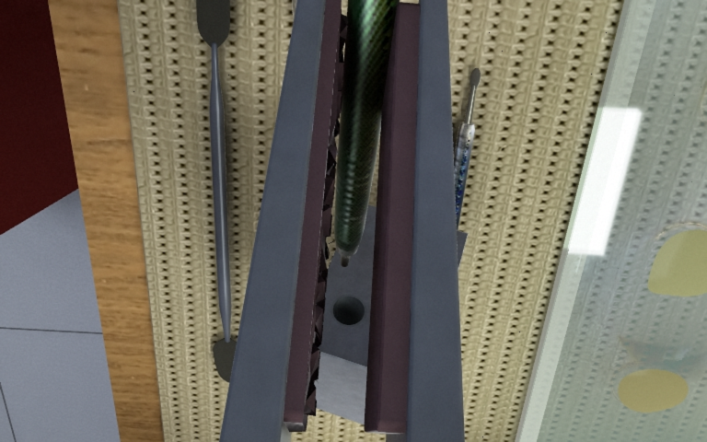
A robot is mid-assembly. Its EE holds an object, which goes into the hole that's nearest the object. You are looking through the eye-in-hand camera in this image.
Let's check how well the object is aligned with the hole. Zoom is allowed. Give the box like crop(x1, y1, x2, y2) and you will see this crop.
crop(250, 200, 440, 390)
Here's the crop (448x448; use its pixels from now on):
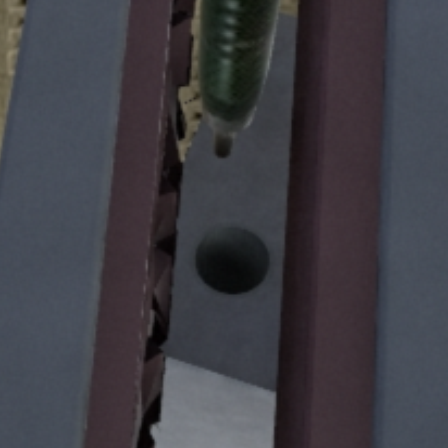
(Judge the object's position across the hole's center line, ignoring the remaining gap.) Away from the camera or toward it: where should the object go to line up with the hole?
Away from it
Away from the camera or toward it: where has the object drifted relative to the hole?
Toward it
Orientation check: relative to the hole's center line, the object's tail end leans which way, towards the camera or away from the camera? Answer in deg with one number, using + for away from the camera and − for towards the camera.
-1
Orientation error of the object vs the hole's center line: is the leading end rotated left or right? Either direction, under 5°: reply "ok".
ok
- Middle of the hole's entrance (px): (232, 260)
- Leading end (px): (222, 152)
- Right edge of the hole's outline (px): (270, 262)
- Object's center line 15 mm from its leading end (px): (230, 69)
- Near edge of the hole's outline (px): (230, 294)
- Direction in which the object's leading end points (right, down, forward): [-0.06, 0.57, 0.82]
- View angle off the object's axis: 30°
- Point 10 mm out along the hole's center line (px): (235, 218)
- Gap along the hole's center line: 25.4 mm
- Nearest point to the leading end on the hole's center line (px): (241, 146)
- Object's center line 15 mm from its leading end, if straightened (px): (227, 68)
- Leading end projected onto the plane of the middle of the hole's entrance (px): (215, 266)
